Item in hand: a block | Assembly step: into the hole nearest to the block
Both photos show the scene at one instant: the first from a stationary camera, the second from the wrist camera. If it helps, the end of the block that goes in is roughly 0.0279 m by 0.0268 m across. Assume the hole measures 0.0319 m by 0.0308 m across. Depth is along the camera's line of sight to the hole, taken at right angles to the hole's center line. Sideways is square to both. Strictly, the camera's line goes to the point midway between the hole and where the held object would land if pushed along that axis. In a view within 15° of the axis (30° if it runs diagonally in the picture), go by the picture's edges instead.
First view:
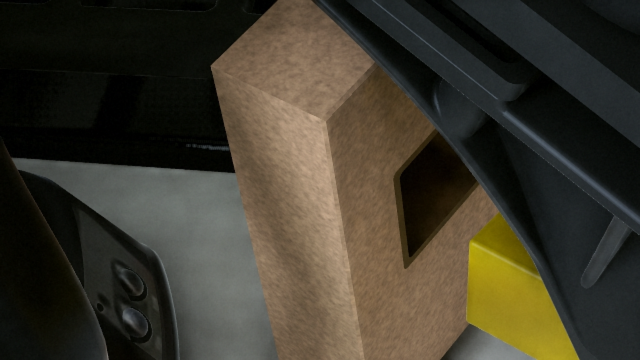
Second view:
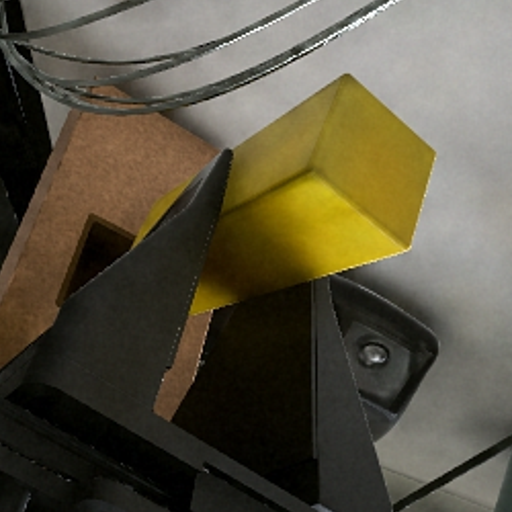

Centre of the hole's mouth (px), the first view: (443, 174)
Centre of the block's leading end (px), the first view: (500, 247)
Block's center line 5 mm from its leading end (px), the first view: (518, 256)
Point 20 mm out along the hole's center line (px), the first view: (515, 209)
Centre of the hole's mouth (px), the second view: (120, 279)
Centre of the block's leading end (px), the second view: (172, 258)
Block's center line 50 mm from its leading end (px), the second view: (275, 209)
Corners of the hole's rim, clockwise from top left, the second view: (93, 220), (172, 260), (147, 340), (62, 301)
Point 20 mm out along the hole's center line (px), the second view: (147, 265)
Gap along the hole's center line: 20.3 mm
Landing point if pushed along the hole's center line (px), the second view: (143, 272)
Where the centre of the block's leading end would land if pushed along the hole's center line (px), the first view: (427, 211)
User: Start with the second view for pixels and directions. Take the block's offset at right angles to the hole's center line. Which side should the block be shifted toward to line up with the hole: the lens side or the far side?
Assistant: the lens side
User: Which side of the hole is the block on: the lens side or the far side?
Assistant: the far side
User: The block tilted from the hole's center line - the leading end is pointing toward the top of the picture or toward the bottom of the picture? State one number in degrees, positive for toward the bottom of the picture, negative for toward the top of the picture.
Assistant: -1
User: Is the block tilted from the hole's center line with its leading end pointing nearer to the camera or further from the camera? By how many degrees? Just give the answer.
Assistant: 0°
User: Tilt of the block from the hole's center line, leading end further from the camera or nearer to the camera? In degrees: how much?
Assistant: 0°
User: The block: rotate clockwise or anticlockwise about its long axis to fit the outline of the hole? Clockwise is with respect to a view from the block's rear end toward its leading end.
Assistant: Anticlockwise
